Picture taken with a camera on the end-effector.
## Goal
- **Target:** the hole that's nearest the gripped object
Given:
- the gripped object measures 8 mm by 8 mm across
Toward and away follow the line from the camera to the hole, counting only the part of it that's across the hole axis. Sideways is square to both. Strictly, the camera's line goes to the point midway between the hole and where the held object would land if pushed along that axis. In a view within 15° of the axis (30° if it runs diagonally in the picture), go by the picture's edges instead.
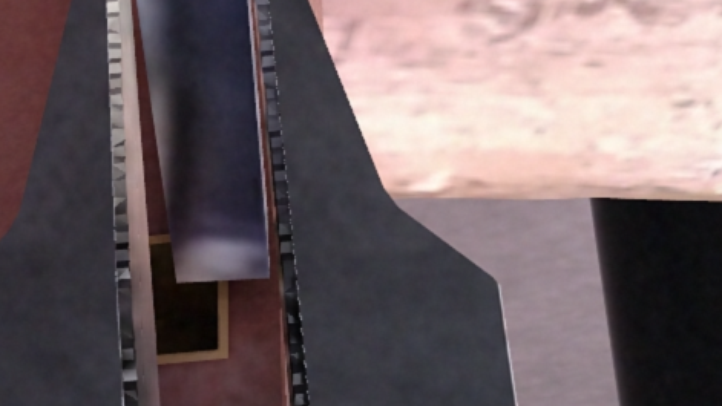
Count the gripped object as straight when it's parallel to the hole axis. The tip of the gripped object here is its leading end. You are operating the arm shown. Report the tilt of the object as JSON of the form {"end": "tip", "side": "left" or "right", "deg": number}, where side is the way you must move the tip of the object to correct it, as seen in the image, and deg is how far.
{"end": "tip", "side": "right", "deg": 14}
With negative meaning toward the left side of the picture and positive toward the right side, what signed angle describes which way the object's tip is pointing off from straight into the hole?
-14°
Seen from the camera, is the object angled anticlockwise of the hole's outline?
Yes
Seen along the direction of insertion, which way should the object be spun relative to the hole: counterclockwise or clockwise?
It should be spun clockwise.
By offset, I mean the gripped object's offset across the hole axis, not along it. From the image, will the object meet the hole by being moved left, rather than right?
Yes
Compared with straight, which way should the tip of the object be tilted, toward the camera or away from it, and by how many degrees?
Away from the camera, 6°
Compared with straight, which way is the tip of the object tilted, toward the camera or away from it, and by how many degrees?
Toward the camera, 6°
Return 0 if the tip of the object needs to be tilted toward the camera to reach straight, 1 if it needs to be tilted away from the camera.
1
